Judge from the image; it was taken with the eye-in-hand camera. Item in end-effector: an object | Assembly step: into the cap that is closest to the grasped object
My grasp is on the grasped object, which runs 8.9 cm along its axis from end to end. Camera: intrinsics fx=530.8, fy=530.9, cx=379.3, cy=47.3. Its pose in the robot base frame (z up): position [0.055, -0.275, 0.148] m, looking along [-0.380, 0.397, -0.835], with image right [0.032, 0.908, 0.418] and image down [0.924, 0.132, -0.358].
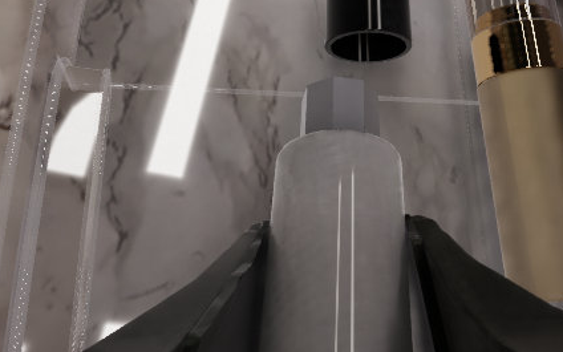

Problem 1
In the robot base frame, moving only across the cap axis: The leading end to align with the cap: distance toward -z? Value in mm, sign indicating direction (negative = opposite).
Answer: 1
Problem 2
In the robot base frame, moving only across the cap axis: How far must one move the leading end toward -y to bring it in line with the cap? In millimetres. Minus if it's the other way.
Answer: -10
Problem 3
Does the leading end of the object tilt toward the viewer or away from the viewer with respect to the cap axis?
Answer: Away
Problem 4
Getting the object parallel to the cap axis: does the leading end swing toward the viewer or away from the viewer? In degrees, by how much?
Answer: 15 degrees toward
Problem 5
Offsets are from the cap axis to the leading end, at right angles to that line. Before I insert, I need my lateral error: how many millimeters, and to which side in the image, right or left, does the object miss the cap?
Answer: 9 mm, left
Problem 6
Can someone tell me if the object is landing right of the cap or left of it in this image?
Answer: It's landing left of it.
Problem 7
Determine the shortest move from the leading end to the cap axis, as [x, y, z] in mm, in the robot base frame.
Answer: [0.0, 10.1, -0.6]
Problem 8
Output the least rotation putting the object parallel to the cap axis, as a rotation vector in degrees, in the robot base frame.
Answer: [0, 14, 6]
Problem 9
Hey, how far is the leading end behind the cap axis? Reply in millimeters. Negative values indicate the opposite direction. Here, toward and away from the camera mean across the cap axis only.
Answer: -4
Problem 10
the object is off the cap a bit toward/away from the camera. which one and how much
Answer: toward, 4 mm
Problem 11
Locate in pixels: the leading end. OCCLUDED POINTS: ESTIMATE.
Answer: (339, 97)
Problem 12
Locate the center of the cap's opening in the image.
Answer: (368, 47)
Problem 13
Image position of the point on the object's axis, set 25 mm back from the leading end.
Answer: (338, 176)
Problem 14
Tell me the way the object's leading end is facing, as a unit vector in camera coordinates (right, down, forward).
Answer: [-0.03, -0.80, 0.60]
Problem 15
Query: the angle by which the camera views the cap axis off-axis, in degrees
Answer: 68
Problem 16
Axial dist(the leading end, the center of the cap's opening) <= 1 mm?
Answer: No
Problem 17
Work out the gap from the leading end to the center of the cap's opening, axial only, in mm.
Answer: 17
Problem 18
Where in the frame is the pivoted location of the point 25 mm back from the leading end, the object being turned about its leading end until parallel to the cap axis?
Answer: (340, 182)
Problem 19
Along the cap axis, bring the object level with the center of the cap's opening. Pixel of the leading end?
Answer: (339, 43)
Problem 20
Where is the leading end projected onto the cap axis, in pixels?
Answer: (370, 100)
